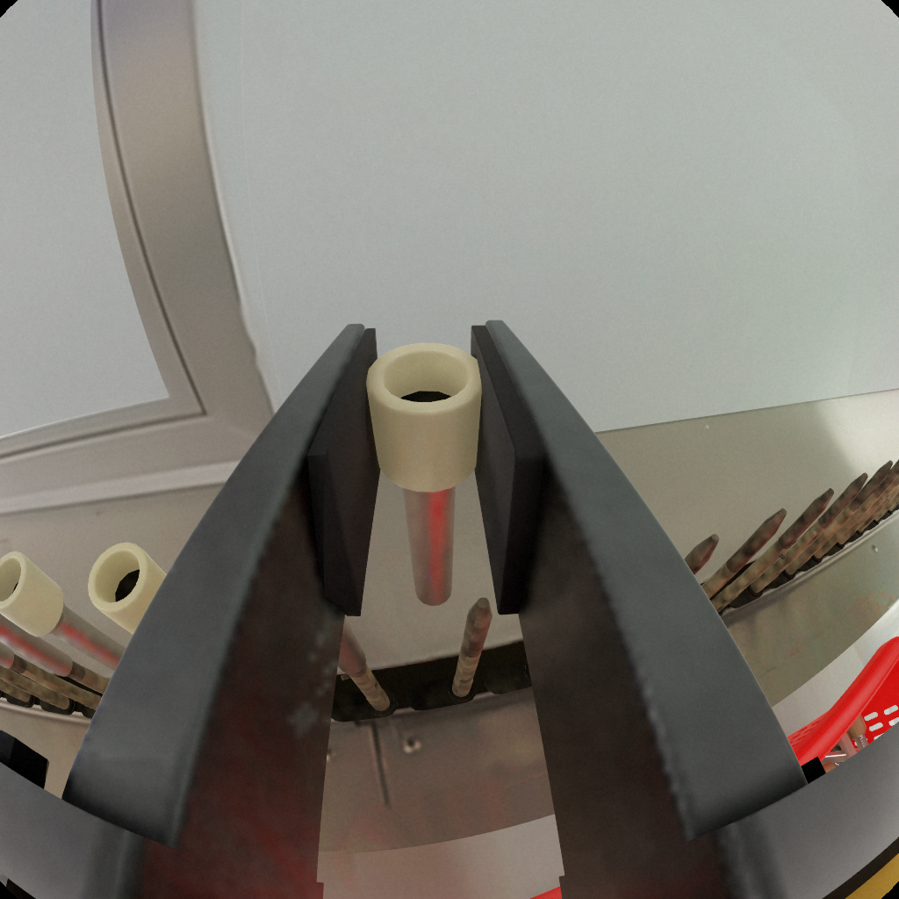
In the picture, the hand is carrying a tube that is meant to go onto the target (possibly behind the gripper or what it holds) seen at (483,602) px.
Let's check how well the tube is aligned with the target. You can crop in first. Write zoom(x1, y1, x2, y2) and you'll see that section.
zoom(310, 510, 510, 710)
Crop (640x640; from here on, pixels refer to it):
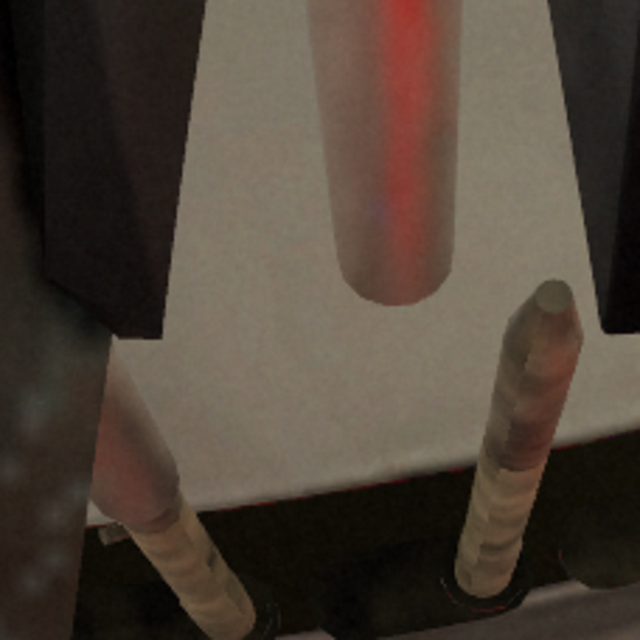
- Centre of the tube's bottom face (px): [395, 254]
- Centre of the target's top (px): [554, 295]
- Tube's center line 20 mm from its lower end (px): [391, 161]
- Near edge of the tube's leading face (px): [387, 306]
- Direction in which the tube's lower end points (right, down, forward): [-0.01, 0.70, 0.72]
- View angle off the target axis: 24°
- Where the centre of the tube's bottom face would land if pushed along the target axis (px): [395, 259]

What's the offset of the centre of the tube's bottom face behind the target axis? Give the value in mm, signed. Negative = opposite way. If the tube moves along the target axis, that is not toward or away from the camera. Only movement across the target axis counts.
+2.2

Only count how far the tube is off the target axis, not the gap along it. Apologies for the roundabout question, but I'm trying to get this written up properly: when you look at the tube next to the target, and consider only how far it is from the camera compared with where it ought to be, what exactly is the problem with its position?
It's too far from the camera

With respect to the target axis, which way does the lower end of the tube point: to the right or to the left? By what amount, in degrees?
1° right
